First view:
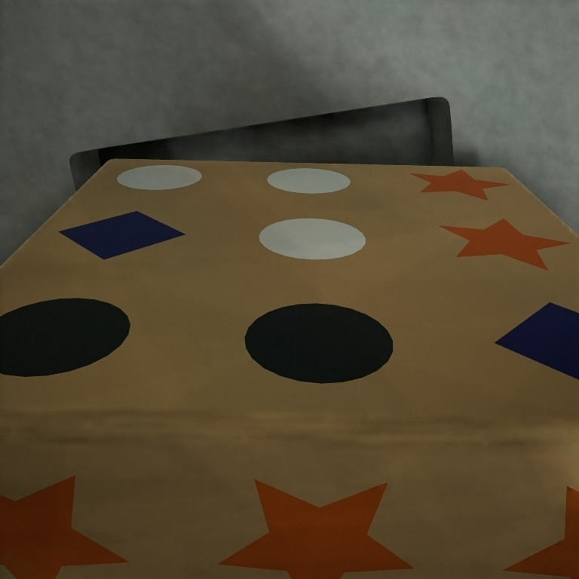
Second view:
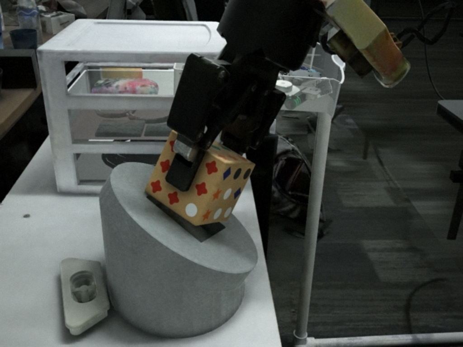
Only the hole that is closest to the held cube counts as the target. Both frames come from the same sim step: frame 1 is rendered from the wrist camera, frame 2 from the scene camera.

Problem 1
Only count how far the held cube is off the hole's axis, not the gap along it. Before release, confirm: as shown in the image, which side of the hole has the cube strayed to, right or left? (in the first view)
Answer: Right
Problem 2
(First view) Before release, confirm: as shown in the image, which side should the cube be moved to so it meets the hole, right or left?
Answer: Left
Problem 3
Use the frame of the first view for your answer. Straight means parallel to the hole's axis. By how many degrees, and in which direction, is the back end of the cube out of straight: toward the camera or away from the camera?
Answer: 9°, away from the camera
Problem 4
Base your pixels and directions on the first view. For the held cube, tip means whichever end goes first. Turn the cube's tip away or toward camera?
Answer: away
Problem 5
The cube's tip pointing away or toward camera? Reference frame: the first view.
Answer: toward
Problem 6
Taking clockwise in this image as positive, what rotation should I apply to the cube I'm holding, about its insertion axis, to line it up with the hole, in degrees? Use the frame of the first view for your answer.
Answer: -10°
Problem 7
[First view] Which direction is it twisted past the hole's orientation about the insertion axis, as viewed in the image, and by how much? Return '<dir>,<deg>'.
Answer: clockwise,10
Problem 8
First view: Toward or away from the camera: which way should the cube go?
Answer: Toward the camera
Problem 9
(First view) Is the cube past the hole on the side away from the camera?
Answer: Yes
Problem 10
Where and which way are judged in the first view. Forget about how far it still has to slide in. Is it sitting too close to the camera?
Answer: No
